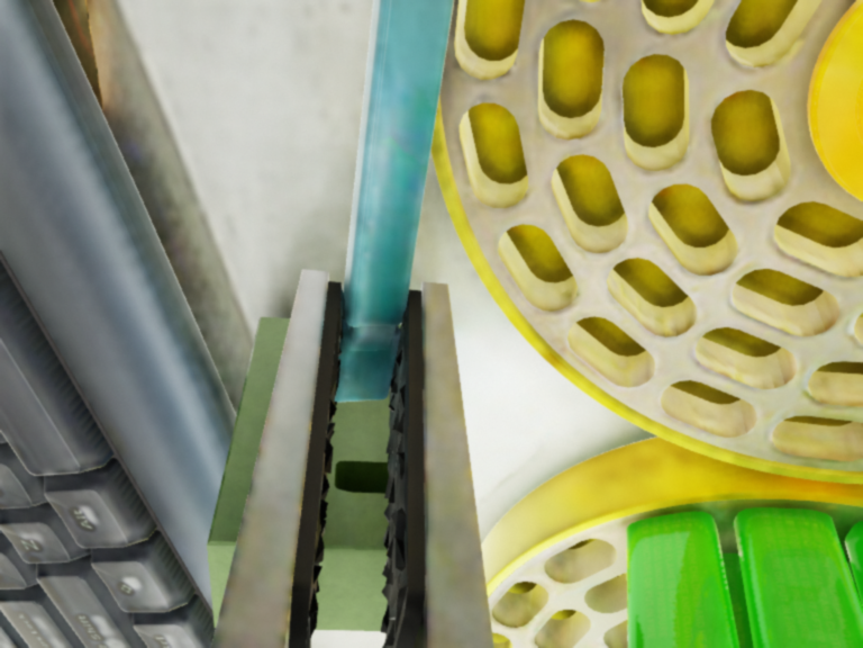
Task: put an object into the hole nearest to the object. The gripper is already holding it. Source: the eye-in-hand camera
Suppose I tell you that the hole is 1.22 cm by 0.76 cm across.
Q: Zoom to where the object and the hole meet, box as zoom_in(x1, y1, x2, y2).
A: zoom_in(130, 240, 470, 580)
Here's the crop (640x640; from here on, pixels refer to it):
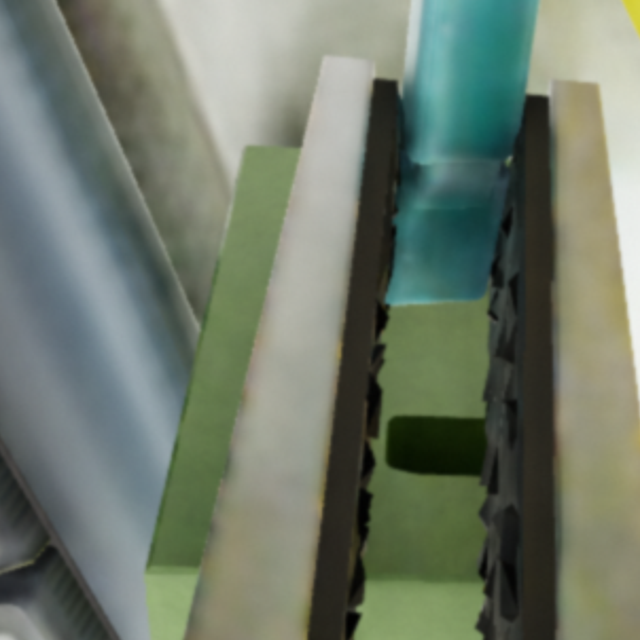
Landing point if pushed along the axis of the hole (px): (419, 445)
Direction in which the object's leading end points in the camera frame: [-0.16, 0.82, 0.55]
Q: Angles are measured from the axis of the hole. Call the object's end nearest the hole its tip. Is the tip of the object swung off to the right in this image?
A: No.
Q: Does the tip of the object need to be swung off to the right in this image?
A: Yes.
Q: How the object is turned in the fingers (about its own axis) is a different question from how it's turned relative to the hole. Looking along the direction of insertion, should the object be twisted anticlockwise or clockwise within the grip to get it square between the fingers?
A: clockwise
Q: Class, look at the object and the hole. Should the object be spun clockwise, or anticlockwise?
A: clockwise
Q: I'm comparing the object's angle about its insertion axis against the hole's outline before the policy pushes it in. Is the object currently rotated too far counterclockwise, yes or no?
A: Yes.
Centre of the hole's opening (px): (450, 445)
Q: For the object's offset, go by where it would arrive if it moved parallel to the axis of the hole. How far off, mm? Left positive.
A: 2.9 mm
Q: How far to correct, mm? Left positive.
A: -2.9 mm
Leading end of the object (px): (428, 289)
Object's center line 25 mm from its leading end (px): (461, 45)
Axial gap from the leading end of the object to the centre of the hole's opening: 19.2 mm
